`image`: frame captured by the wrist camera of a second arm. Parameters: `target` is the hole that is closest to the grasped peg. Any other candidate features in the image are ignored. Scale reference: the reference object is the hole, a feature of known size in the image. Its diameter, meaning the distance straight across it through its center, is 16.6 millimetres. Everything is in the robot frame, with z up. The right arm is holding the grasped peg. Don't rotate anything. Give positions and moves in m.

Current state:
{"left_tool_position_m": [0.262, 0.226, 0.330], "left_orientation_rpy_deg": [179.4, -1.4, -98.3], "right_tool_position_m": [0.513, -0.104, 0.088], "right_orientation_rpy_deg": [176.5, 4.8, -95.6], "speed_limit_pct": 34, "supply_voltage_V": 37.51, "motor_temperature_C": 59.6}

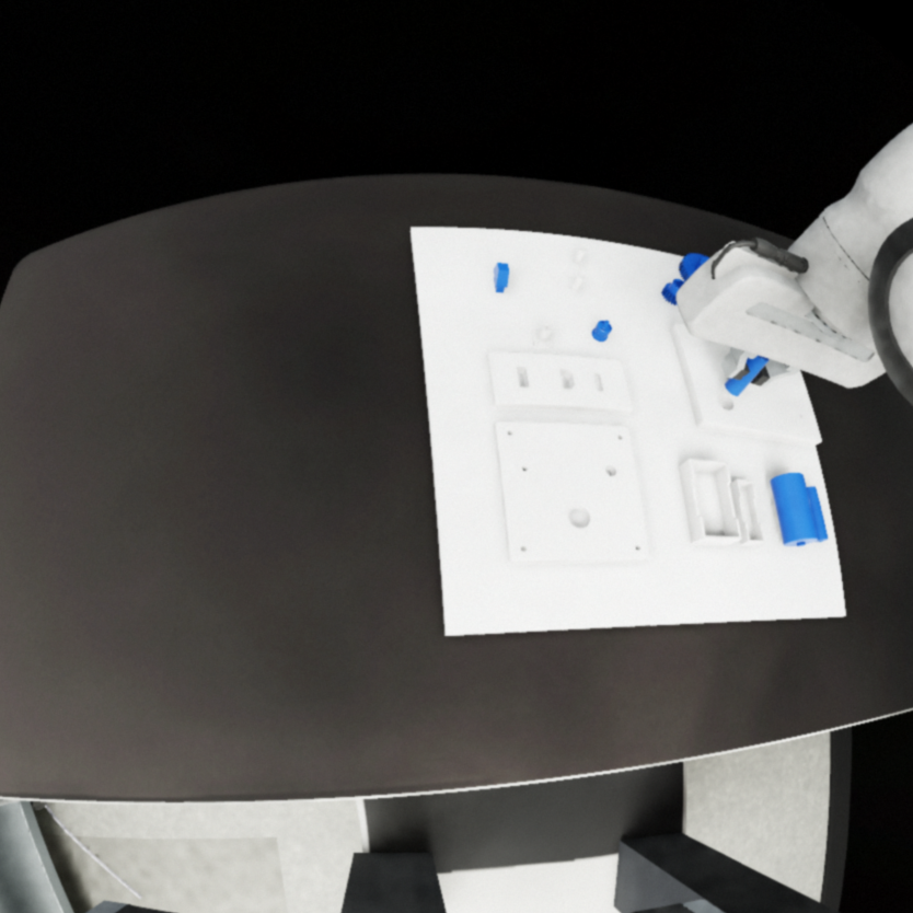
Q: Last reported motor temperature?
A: 59.6 C
